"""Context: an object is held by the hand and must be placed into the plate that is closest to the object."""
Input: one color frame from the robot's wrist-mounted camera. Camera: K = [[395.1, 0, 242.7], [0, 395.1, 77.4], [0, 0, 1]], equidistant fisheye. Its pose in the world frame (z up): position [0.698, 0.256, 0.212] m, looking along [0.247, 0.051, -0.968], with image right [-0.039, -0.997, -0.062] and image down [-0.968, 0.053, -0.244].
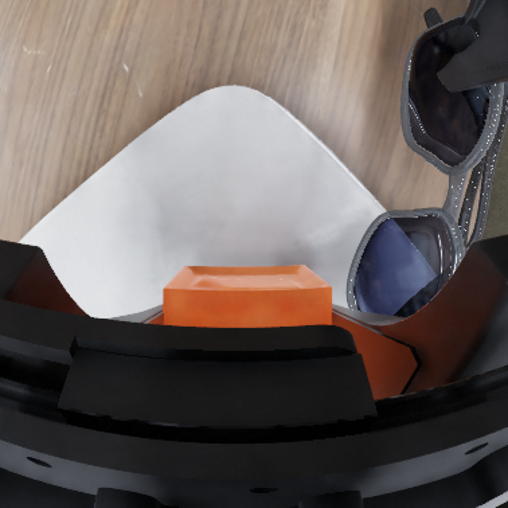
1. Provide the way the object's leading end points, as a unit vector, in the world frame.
[-0.08, 0.08, -0.99]
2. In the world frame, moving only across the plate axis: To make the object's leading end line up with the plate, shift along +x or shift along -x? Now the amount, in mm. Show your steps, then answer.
Move right ≈ -11.3 mm, along [-0.27, -0.96, 0.00]
Move to the far side ≈ 19.1 mm, along [-0.96, 0.27, 0.00]
x: -11.3 × -0.27 + 19.1 × -0.96 = -15.3 mm
Final answer: 15.3 mm -x
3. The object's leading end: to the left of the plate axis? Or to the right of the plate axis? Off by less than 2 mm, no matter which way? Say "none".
right
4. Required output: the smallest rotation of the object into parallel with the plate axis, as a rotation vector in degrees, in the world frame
[-5, -5, 0]
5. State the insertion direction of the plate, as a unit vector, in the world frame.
[0.00, 0.00, -1.00]
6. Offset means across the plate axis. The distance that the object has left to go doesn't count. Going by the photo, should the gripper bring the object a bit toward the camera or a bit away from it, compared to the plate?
A bit away from the camera, 19.1 mm.
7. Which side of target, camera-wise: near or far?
Near.
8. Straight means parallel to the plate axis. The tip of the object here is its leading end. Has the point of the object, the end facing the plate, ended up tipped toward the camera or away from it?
Away from it
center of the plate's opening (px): (216, 335)
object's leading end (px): (244, 322)
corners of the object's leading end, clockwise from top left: (184, 265), (305, 264), (303, 372), (185, 373)
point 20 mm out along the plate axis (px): (211, 351)
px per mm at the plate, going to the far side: 1.7
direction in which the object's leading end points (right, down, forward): [-0.02, 0.32, 0.95]
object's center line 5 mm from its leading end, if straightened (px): (244, 326)
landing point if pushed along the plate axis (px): (247, 308)
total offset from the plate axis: 22.2 mm
